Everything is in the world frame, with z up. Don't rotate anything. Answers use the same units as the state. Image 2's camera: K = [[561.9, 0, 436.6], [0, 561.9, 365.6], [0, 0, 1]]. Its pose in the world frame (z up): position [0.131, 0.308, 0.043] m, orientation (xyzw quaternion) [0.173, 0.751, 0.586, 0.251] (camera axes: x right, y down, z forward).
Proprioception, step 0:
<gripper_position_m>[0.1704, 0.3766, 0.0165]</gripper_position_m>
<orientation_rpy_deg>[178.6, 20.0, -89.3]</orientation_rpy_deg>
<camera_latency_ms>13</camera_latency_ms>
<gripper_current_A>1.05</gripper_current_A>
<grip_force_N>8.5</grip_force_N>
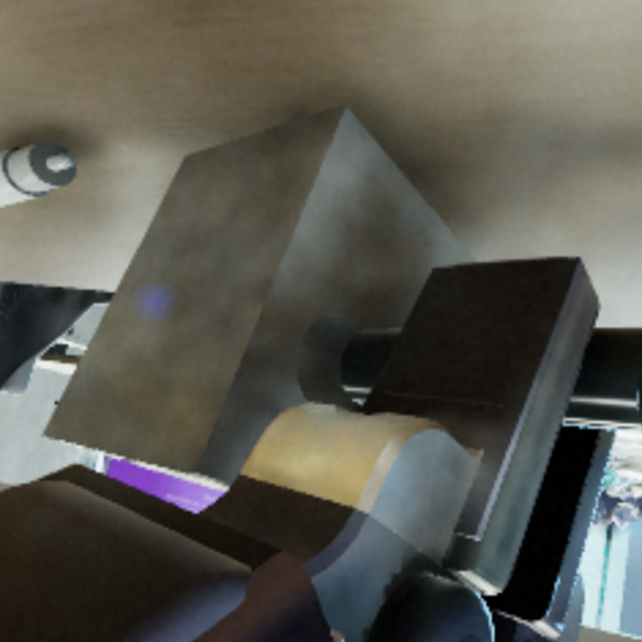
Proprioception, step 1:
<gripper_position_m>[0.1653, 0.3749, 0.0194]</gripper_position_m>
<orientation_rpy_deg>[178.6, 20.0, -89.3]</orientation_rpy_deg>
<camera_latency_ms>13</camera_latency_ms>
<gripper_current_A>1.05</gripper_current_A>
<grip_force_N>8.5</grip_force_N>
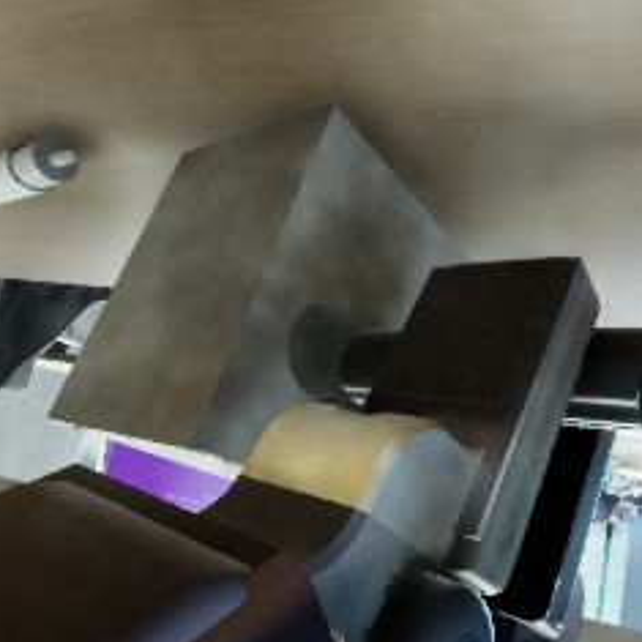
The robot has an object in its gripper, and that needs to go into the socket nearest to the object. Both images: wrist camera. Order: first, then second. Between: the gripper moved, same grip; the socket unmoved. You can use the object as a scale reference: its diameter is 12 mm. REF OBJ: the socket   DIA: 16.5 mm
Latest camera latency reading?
13 ms
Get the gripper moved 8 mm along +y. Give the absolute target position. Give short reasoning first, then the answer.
Now at [0.1653, 0.3749, 0.0194]
Move by [0.0000, 0.0080, 0.0000]
x: 0.1653 + 0.0000 = 0.1653
y: 0.3749 + 0.0080 = 0.3829
z: 0.0194 + 0.0000 = 0.0194
Answer: [0.1653, 0.3829, 0.0194]
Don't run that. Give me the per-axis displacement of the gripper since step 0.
[-0.0051, -0.0017, 0.0029]
